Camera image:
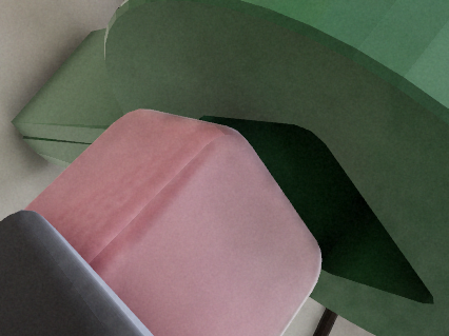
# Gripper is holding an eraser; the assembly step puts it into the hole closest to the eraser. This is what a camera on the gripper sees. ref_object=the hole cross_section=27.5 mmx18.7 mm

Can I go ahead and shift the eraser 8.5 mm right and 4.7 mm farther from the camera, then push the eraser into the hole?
Not yet. Roll the eraser 4.7 degrees counterclockwise, as seen from its tail end. Then make that move, and slide it straight in.

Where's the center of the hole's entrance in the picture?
(314, 210)

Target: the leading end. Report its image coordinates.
(237, 173)

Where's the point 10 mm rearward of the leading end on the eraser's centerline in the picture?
(176, 249)

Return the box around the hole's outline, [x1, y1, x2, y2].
[191, 114, 442, 309]

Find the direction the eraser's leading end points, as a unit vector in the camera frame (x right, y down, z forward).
[0.63, -0.76, 0.16]

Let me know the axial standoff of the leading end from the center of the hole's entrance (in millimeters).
3.7

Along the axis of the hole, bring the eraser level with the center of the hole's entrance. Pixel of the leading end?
(259, 146)
